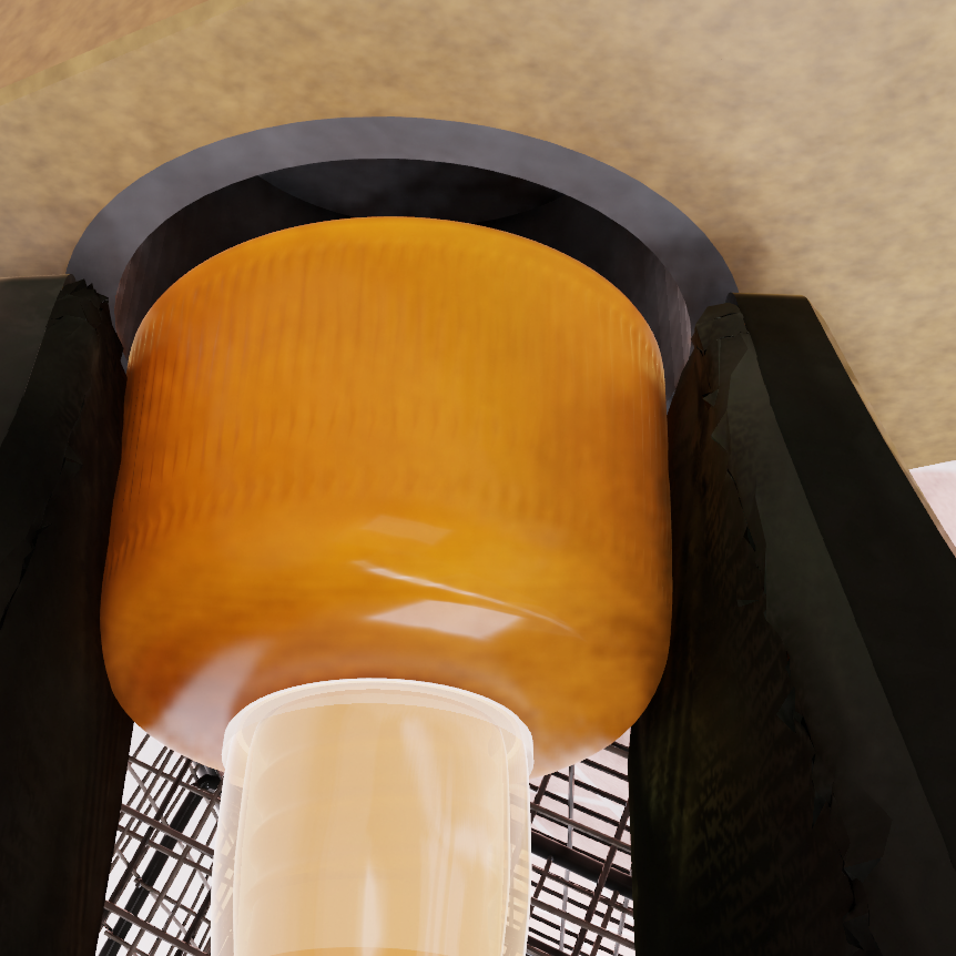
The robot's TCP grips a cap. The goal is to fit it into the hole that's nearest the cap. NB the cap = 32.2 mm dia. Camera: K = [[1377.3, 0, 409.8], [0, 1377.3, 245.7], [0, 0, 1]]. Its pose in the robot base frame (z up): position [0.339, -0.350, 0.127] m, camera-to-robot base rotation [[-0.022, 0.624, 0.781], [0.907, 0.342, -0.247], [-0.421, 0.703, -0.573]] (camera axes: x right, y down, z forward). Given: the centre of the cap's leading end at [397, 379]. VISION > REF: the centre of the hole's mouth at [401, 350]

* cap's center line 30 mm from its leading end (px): [366, 899]
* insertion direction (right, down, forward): [0.05, -0.78, 0.62]
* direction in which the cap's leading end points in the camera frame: [0.04, -0.75, 0.66]
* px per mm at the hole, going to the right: 15.3
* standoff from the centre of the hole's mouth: 4 mm
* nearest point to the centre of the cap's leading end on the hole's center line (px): [397, 408]
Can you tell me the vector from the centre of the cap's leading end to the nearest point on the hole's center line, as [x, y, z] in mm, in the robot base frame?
[3.4, 0.1, 0.0]
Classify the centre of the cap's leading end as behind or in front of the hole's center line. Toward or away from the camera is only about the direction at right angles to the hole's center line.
in front
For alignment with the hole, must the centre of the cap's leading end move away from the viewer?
yes
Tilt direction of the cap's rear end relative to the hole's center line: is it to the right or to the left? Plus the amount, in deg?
0°
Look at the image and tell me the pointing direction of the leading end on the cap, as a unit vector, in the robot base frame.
[0.04, -0.38, -0.92]
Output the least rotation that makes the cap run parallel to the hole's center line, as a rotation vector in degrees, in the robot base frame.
[0, 2, -1]
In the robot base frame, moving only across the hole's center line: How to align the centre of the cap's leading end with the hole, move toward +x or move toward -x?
+x
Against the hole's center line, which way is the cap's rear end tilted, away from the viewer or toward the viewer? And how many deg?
toward, 3°
